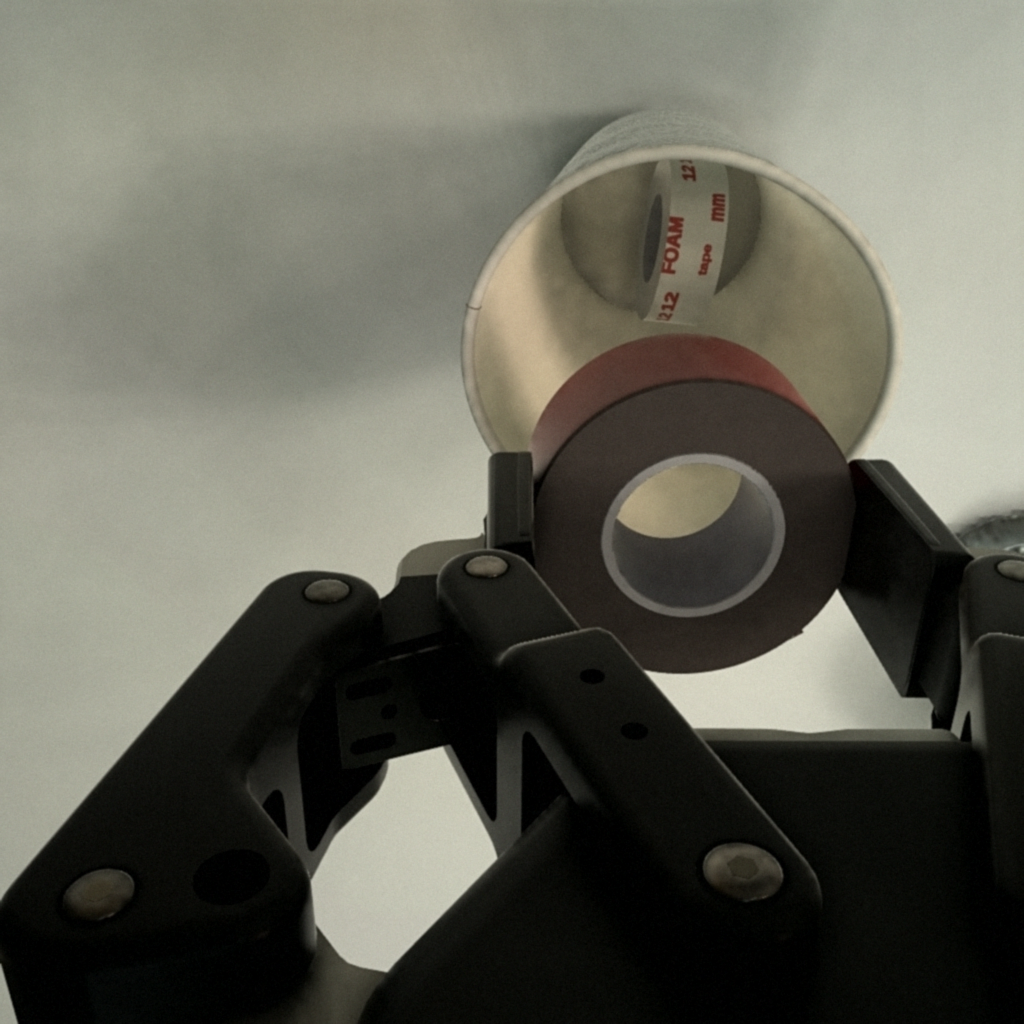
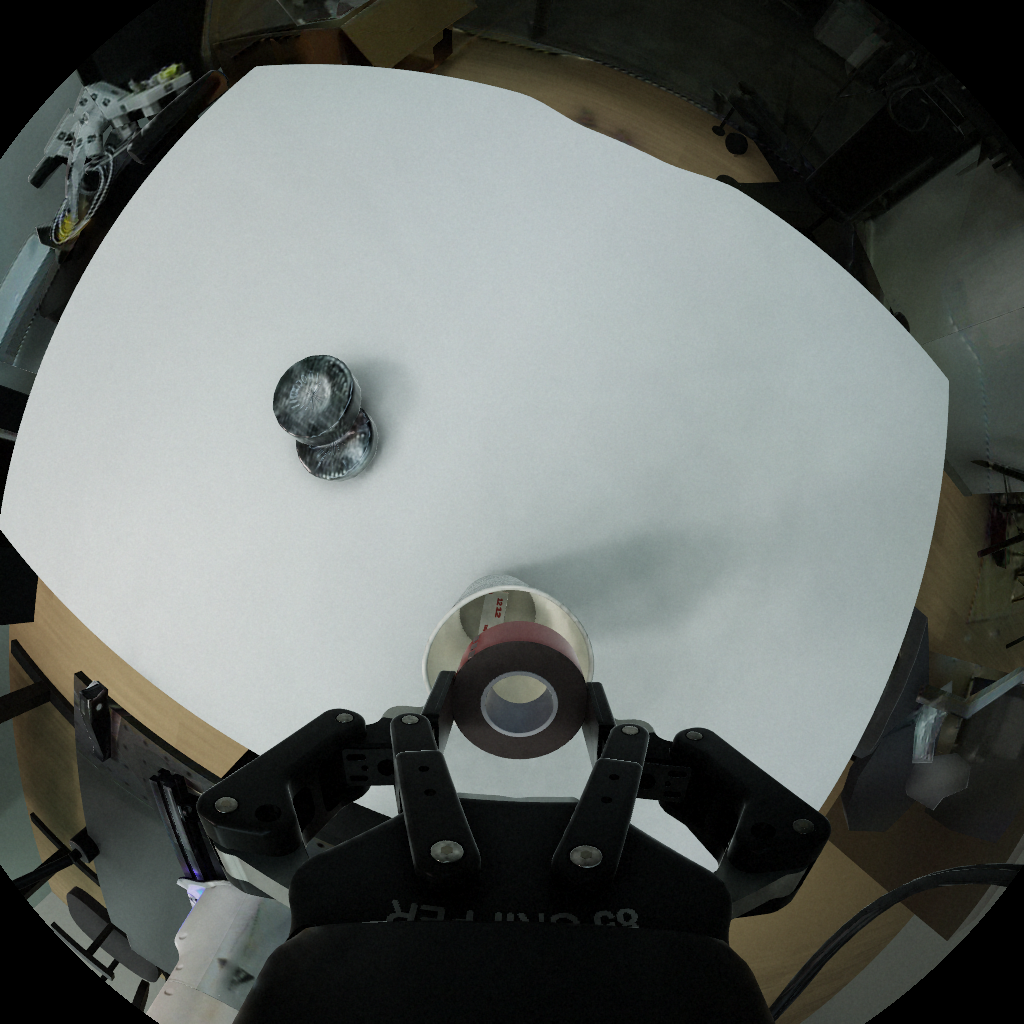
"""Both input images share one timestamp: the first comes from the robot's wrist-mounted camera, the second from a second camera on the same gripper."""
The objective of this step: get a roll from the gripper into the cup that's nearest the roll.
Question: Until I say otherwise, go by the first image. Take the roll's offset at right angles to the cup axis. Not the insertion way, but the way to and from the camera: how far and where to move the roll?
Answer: 8 mm closer to the camera

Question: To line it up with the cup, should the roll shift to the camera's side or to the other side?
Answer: the camera's side

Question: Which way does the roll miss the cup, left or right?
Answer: left

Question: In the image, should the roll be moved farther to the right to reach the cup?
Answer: Yes

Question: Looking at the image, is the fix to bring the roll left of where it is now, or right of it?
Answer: The fix is to bring it right.

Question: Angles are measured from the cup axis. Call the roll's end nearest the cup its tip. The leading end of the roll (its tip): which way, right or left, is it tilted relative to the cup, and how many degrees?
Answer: Left, 6°

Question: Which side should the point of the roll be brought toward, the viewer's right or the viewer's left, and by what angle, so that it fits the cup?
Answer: The viewer's right, 6°

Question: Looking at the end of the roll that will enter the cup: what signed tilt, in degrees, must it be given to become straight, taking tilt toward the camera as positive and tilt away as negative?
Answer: 3°

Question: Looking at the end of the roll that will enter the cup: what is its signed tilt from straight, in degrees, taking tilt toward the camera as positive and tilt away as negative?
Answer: -3°
